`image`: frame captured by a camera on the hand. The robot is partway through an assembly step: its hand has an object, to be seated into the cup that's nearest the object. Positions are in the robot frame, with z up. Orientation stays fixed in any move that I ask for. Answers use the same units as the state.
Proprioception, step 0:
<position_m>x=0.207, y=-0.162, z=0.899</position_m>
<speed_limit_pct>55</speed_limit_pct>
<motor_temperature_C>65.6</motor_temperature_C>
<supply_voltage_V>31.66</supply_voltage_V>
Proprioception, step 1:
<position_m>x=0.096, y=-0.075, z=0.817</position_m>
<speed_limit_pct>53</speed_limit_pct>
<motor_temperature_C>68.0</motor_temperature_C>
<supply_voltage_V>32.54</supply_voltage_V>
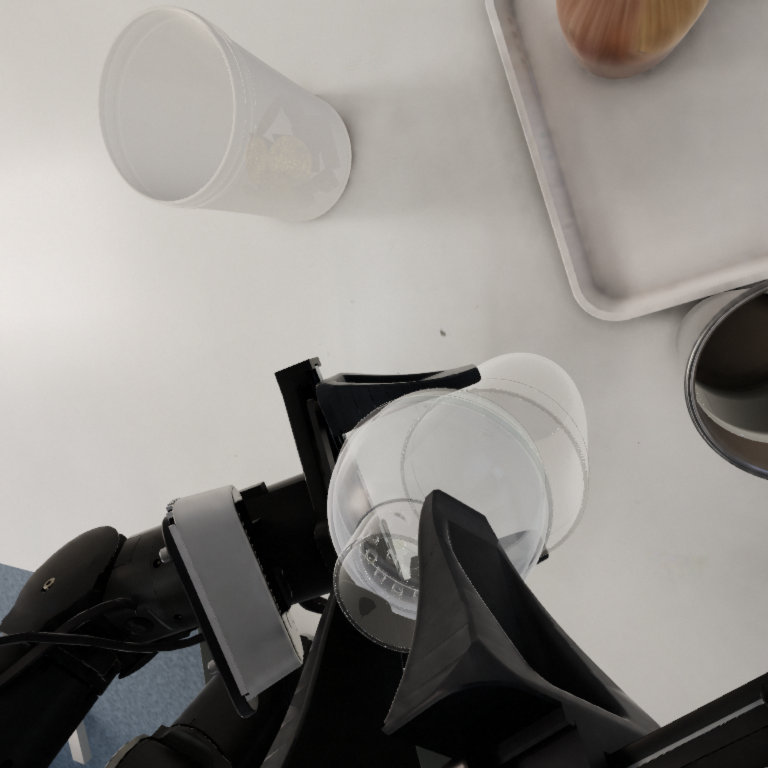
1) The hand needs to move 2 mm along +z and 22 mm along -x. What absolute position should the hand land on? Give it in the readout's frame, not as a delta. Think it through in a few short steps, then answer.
Now at x=0.096, y=-0.075, z=0.817
Move by x=-0.022, y=0.000, z=0.002
x: 0.096 - 0.022 = 0.074
y: -0.075 + 0.000 = -0.075
z: 0.817 + 0.002 = 0.819
So: x=0.074, y=-0.075, z=0.819
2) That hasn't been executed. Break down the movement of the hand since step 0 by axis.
x=-0.111, y=0.087, z=-0.082
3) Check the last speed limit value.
53%
